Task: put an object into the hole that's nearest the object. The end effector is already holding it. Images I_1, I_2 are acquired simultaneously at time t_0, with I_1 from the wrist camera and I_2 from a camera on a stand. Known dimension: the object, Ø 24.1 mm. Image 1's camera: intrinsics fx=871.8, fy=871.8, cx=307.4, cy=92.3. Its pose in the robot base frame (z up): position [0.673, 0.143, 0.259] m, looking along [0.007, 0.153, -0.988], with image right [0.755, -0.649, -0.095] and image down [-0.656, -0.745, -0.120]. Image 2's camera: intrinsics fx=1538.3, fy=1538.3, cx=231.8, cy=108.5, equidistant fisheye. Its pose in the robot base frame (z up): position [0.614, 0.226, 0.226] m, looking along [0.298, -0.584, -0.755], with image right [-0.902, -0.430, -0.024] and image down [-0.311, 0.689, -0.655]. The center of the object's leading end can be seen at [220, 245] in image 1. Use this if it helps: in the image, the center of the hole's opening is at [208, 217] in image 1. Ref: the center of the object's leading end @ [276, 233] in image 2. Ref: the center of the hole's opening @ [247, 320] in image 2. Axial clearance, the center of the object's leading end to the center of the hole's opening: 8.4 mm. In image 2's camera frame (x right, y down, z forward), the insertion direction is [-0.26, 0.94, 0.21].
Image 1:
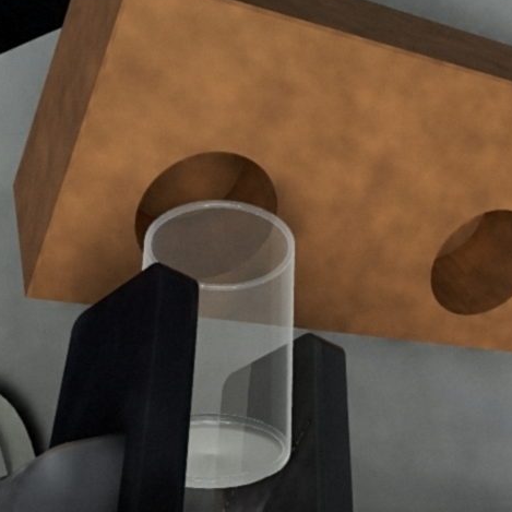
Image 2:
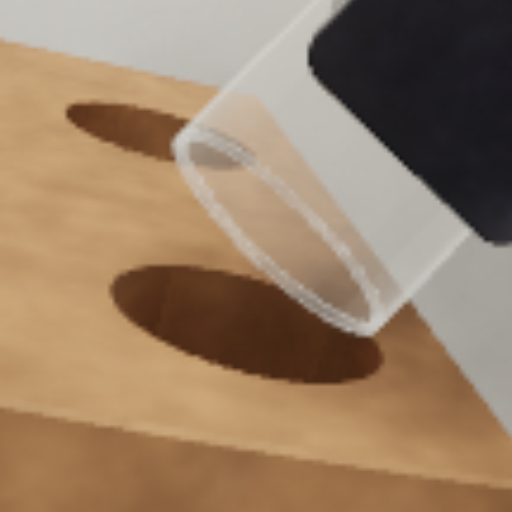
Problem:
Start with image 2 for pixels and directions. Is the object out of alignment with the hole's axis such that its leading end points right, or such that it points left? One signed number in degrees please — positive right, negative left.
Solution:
-28
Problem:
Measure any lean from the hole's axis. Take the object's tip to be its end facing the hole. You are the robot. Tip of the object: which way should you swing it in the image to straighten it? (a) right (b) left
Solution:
a
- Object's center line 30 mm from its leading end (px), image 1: [210, 427]
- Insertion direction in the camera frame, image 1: [-0.34, -0.38, 0.86]
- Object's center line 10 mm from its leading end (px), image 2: [357, 152]
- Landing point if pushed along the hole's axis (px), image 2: [251, 321]
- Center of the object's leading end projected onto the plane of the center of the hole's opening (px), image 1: [207, 219]
